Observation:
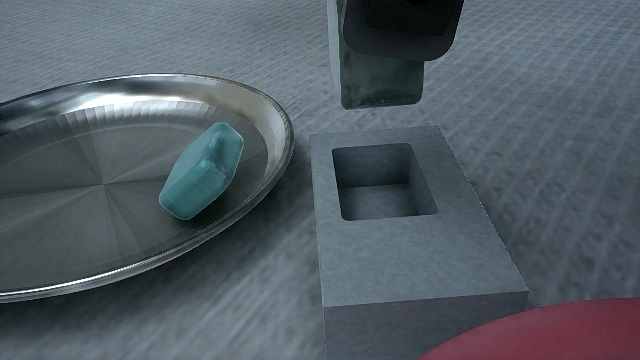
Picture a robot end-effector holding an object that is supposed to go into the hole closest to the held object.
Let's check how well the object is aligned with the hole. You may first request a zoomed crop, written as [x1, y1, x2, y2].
[240, 30, 520, 310]
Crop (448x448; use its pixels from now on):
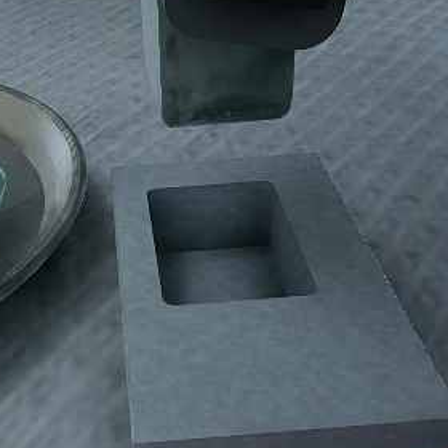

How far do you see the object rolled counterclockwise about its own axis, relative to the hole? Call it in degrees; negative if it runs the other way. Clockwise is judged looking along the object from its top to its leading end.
1

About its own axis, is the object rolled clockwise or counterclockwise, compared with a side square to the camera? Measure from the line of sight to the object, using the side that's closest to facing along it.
Counterclockwise

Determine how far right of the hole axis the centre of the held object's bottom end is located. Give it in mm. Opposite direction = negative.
-2

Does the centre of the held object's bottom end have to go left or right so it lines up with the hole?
Right

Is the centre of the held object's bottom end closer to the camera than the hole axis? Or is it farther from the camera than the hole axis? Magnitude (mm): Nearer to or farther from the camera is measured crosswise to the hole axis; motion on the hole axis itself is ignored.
0 mm

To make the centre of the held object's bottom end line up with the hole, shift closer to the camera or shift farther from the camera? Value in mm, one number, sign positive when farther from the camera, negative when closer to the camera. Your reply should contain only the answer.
0

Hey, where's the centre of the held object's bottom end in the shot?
(211, 91)

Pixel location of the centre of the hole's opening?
(223, 236)

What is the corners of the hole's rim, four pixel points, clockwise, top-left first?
(145, 189), (271, 179), (320, 294), (163, 306)

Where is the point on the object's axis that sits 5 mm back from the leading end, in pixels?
(211, 60)

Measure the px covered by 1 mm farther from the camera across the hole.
3.1

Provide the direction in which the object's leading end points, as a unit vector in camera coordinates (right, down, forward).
[0.06, 0.84, 0.53]

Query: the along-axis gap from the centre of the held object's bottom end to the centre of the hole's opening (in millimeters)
27 mm

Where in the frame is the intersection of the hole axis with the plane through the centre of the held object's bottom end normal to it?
(225, 92)

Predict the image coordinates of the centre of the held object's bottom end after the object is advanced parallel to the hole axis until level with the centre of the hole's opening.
(211, 234)
